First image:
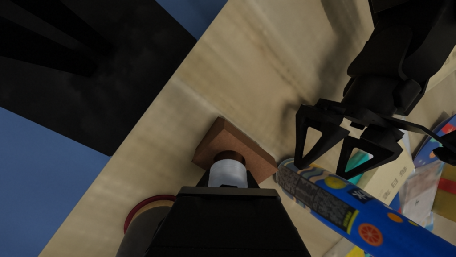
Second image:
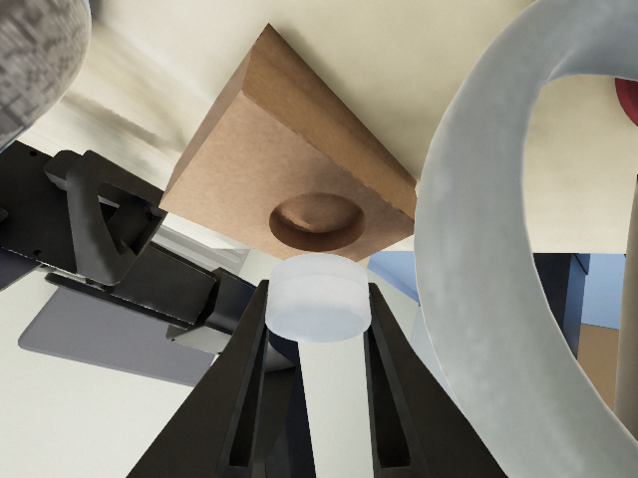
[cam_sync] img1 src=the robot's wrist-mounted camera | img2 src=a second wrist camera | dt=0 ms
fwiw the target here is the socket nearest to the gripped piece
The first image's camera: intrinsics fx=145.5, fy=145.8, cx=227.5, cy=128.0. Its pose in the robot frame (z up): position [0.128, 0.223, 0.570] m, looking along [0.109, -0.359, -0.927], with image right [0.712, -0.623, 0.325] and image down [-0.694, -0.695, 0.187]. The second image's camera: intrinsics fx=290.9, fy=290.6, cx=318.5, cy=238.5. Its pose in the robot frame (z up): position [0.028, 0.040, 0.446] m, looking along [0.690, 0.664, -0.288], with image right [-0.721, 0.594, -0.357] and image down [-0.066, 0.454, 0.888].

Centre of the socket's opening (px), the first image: [229, 163]
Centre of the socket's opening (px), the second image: [317, 226]
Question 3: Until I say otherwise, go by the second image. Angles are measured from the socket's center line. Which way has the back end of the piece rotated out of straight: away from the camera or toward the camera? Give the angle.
Toward the camera, 4°
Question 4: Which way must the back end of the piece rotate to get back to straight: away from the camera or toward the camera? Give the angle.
Away from the camera, 4°
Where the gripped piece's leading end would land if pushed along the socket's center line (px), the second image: [318, 236]
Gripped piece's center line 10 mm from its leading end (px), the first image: [228, 179]
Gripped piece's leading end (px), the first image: [228, 172]
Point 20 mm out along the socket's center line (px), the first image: [228, 175]
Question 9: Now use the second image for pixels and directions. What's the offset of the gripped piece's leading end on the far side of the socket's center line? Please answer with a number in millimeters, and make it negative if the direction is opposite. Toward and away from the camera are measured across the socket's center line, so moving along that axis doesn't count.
8.2
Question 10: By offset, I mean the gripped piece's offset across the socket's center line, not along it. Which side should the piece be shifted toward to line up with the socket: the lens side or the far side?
the lens side
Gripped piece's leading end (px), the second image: [318, 280]
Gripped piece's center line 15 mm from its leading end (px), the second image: [318, 313]
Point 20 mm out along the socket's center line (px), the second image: [317, 265]
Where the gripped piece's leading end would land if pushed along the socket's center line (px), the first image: [228, 158]
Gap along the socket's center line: 22.7 mm
